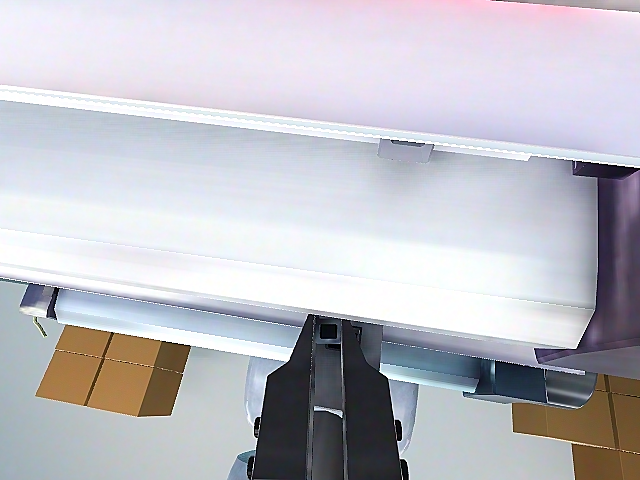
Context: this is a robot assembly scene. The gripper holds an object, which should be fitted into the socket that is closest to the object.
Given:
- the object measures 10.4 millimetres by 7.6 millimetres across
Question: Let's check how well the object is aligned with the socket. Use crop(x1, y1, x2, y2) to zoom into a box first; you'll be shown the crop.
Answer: crop(300, 270, 420, 390)
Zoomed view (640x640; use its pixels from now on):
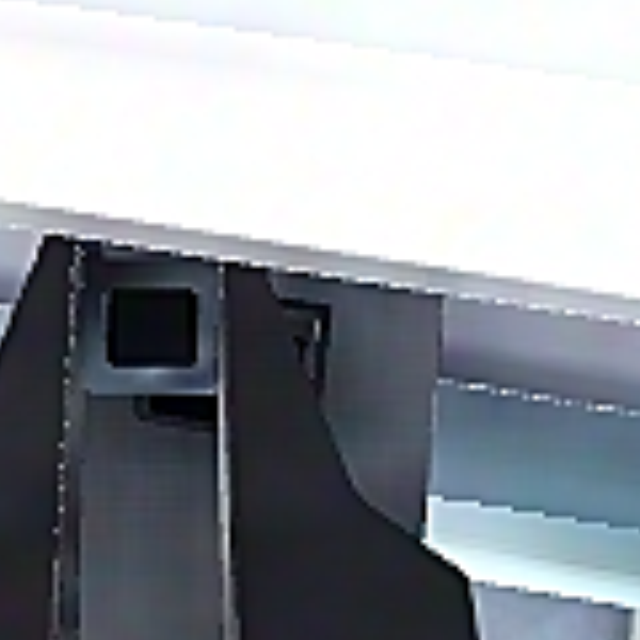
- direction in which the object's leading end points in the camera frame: [0.03, 0.68, 0.74]
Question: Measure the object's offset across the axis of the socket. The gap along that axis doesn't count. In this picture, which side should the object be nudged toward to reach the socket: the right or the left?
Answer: It should be nudged toward the right.
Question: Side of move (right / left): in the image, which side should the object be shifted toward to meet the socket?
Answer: Right
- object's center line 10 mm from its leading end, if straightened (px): x=153, y=322
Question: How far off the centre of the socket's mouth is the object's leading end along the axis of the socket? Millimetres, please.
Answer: Unclear when looking along the axis: roughly 7 to 24 mm. A look from the side would settle it.
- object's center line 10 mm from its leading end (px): x=151, y=277
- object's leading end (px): x=152, y=348
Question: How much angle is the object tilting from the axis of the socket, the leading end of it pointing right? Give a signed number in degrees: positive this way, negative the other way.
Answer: 1
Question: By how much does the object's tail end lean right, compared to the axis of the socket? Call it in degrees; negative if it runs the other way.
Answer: -1
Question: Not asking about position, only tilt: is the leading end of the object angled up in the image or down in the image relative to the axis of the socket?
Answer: down
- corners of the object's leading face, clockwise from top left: x=81, y=301, x=223, y=300, x=226, y=396, x=79, y=397
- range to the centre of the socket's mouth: 15.7 cm
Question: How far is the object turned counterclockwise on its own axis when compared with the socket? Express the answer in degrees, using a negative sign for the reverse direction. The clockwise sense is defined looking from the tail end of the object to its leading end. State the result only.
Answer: 9
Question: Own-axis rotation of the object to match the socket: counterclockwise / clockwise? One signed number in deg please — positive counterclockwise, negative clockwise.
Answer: -9
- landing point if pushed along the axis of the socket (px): x=151, y=372
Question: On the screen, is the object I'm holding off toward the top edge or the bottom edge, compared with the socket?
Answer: bottom
